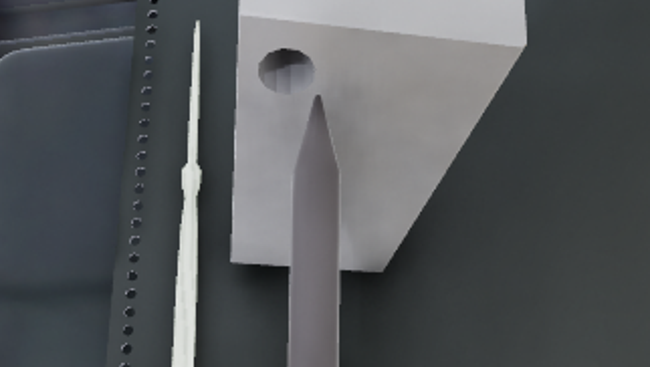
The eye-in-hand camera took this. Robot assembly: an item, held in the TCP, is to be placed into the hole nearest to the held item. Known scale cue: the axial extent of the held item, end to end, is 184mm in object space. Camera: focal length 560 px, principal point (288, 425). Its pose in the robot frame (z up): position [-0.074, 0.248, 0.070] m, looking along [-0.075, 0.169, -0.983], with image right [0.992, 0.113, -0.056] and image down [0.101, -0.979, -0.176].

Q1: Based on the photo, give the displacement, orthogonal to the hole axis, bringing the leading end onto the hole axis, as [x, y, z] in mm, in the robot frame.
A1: [-5.2, -0.5, 2.8]

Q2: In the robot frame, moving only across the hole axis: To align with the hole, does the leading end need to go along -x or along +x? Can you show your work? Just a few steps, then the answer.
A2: Move right ≈ -5.3 mm, along [0.99, 0.10, -0.04]
Move farther from the camera ≈ -2.6 mm, along [-0.04, 0.00, -1.00]
x: -5.3 × 0.99 + -2.6 × -0.04 = -5.1 mm
Final answer: -x

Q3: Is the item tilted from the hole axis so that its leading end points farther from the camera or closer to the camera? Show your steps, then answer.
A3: Leading end at (317, 95)
30 mm back along its center line: (314, 261)
If it were straight, that would be at (316, 255)
The difference has a component of 6.5 px farther from the camera
At about 2.82 px/mm, that's 6.5 / 2.82 = 2.3 mm
Its back end leans asin(2.3 / 30) = 4° that way, so its leading end points closer to the camera
Final answer: Closer

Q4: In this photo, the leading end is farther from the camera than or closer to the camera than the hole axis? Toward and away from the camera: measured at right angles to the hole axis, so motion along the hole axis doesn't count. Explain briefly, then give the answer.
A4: Leading end at (317, 95), hole at (286, 72)
Gap along the axis ≈ 2.1 mm
Pushed straight in, it lands at (317, 84)
Its miss has a component of 11.8 px farther from the camera
Scale that way ≈ 4.57 px/mm
Offset = 11.8 / 4.57 = 2.6 mm
Final answer: Farther
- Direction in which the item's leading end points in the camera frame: [0.02, -0.99, 0.10]
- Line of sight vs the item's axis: 54°
